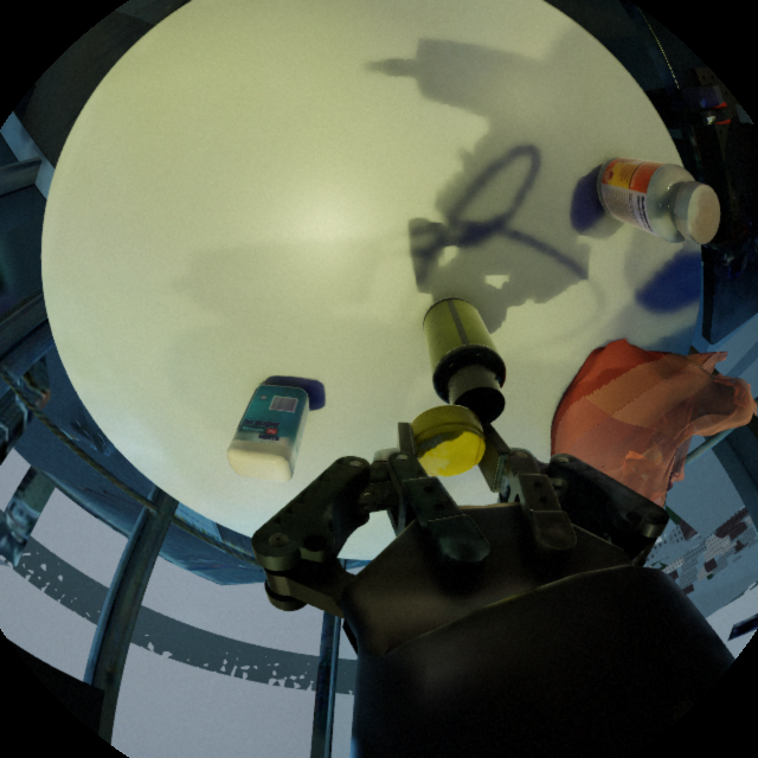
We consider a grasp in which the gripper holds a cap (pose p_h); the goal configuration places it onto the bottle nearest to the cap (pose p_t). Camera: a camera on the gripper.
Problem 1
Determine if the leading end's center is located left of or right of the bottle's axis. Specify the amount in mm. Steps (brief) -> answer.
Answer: Leading end at (444, 431), bottle at (478, 408)
Gap along the axis ≈ 17.2 mm
Pushed straight on, it lands at (440, 409)
Its miss has a component of 37.5 px left
Scale that way ≈ 1.71 px/mm
Offset = 37.5 / 1.71 = 21.9 mm
So: Left, 21.9 mm
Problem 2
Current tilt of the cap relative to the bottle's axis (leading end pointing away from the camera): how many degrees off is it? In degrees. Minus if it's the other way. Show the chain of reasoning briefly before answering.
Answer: If it were straight, the cap would be seen about 48° from end-on
It's seen about 49° from end-on
Its rear end leans 49 - 48 = 1° farther from the camera, so its leading end points closer to the camera
So: -1
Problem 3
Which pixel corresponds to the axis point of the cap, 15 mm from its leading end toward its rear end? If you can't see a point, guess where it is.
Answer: (448, 453)
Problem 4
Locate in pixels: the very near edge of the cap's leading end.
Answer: (436, 406)
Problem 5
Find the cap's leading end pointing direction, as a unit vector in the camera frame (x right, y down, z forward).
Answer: [0.01, -0.62, 0.78]
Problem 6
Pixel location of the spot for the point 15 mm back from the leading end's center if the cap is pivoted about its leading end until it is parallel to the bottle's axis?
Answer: (447, 453)
